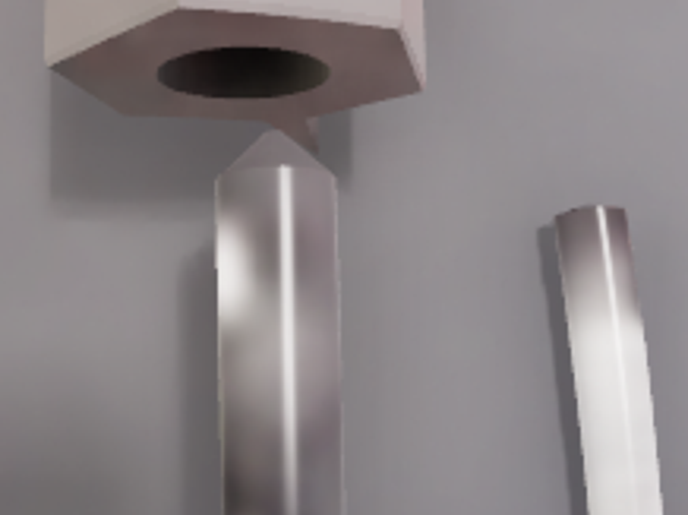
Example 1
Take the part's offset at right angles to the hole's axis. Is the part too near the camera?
No
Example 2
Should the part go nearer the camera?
Yes
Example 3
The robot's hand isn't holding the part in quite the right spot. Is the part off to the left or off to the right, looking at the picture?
It's off to the right.
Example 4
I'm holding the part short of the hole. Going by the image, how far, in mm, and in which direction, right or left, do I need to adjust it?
2.0 mm, left
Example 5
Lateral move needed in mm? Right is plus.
-2.0 mm
